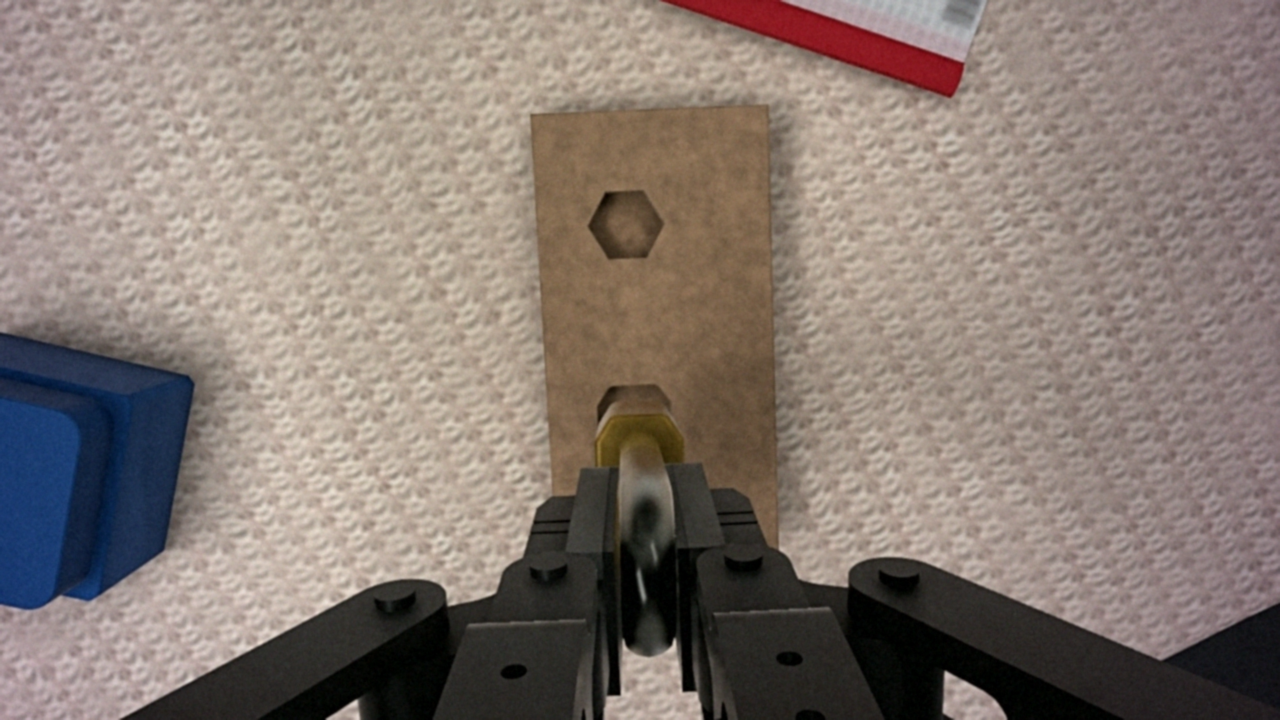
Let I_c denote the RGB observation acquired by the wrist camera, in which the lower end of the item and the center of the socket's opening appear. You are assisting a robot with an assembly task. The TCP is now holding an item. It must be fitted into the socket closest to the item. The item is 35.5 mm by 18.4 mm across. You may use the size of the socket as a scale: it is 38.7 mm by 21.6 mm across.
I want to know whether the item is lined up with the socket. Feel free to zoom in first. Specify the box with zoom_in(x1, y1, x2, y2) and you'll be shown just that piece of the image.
zoom_in(270, 100, 890, 720)
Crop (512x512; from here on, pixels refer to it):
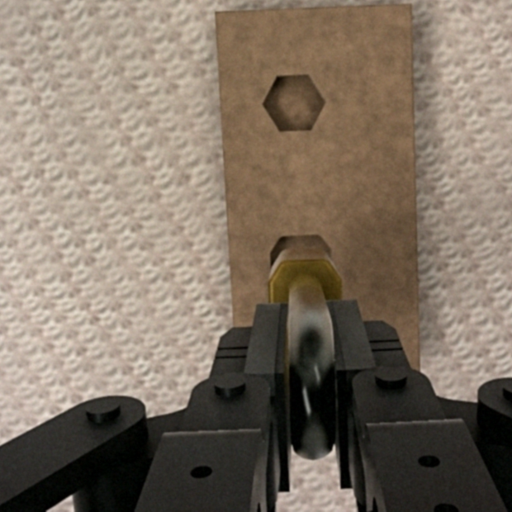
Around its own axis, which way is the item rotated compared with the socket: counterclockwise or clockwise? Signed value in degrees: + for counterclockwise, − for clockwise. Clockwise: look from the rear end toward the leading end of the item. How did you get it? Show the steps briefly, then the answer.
Across its leading end, its midline runs from [272, 310] to [336, 308]
Matched to the socket, that would run from [272, 311] to [336, 308]
So it's rolled about 1° clockwise
Answer: -1
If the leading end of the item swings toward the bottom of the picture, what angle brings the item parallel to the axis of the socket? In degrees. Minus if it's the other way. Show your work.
Leading end at [304, 309]
50 mm back along its center line: [307, 347]
If it were straight, that would be at [310, 369]
The difference has a component of 20.8 px toward the top of the picture
At about 4.36 px/mm, that's 20.8 / 4.36 = 4.8 mm
Its rear end leans asin(4.8 / 50) = 6° that way, so its leading end points toward the bottom of the picture
Answer: -6
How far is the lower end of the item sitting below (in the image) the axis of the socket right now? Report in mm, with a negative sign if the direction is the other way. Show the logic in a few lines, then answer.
Leading end at [304, 309], socket at [302, 289]
Gap along the axis ≈ 42.9 mm
Pushed straight in, it lands at [300, 277]
Its miss has a component of 12.9 px toward the top of the picture
Scale that way ≈ 2.82 px/mm
Offset = 12.9 / 2.82 = 4.6 mm
Answer: -4.6
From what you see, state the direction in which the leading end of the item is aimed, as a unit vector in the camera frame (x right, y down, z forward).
[-0.02, -0.04, 1.00]
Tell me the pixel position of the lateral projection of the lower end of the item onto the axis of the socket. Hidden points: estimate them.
[306, 324]
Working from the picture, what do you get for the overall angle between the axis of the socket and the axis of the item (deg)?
6 degrees
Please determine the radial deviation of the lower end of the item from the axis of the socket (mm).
4.6 mm
